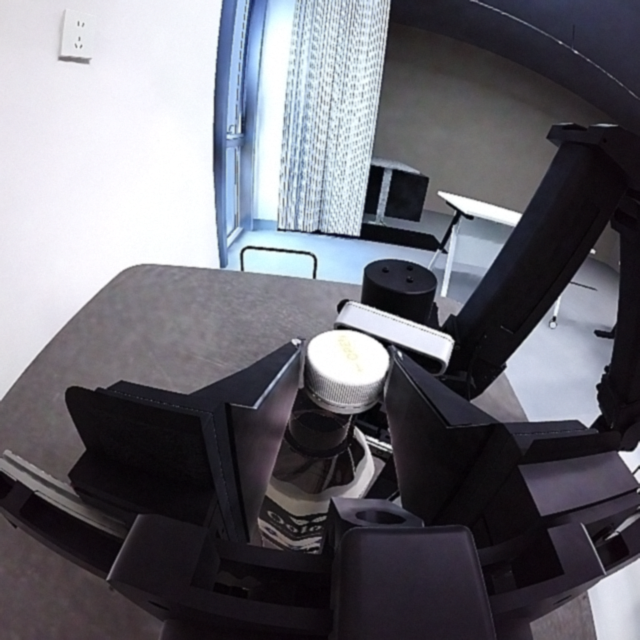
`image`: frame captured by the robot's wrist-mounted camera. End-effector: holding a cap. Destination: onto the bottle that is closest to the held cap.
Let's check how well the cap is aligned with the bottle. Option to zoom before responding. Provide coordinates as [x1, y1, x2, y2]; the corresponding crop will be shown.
[280, 320, 450, 490]
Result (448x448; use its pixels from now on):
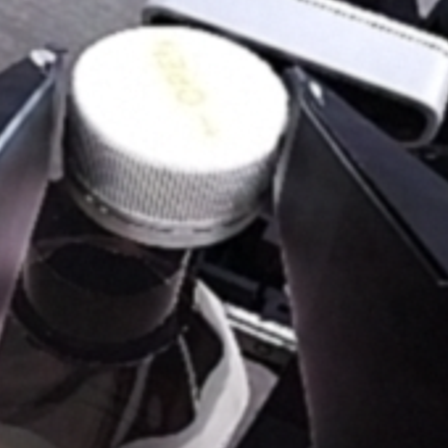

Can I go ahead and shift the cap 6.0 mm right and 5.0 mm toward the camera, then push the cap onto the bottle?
Not yet. That move goes the wrong way. Shift the cap 6.0 mm left and 5.0 mm toward the camera. Then slide it straight on.

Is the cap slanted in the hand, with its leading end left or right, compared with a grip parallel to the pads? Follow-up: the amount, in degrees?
left, 1°
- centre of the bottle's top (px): x=110, y=226
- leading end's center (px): x=165, y=168
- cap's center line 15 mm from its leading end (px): x=182, y=88
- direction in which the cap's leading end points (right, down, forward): [-0.10, 0.83, 0.54]
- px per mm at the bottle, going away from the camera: 5.2
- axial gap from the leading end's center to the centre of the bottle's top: 9.3 mm
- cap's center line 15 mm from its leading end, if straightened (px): x=183, y=90
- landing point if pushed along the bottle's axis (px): x=155, y=210
